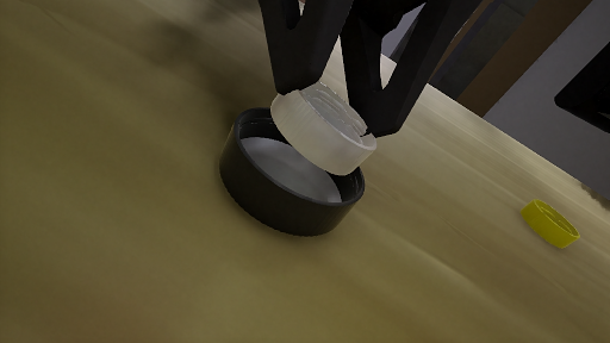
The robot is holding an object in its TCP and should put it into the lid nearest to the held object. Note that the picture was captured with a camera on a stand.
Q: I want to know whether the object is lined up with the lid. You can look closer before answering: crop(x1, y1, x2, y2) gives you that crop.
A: crop(170, 40, 420, 290)
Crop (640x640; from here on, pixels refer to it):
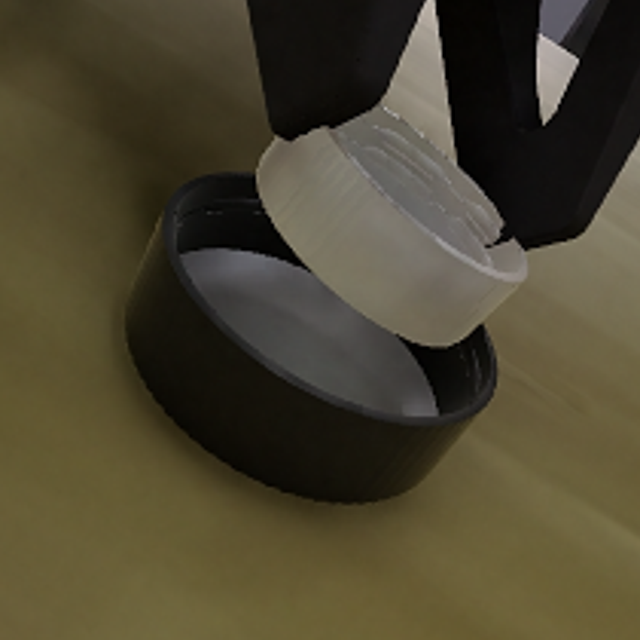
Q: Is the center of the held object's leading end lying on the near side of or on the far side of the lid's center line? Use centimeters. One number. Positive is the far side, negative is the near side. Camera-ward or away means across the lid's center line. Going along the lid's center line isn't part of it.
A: 0.03
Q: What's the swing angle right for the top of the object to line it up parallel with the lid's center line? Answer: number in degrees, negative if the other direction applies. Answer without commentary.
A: -9
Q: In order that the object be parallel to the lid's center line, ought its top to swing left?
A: yes
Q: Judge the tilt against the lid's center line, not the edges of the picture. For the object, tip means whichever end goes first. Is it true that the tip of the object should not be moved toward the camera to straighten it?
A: Yes
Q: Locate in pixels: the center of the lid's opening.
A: (341, 283)
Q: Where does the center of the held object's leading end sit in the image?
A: (362, 249)
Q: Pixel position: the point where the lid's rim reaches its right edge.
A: (491, 376)
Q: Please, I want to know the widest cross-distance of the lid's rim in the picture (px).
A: 357
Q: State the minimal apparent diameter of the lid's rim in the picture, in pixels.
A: 174
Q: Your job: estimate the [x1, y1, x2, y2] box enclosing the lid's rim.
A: [174, 175, 490, 416]
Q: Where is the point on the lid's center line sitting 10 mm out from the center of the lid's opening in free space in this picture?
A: (384, 214)
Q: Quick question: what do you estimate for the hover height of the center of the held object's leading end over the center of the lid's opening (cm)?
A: 0.49
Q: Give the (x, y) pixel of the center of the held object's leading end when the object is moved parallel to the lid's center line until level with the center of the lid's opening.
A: (342, 282)
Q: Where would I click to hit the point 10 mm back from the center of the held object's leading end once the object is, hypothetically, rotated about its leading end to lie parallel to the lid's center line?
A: (407, 177)
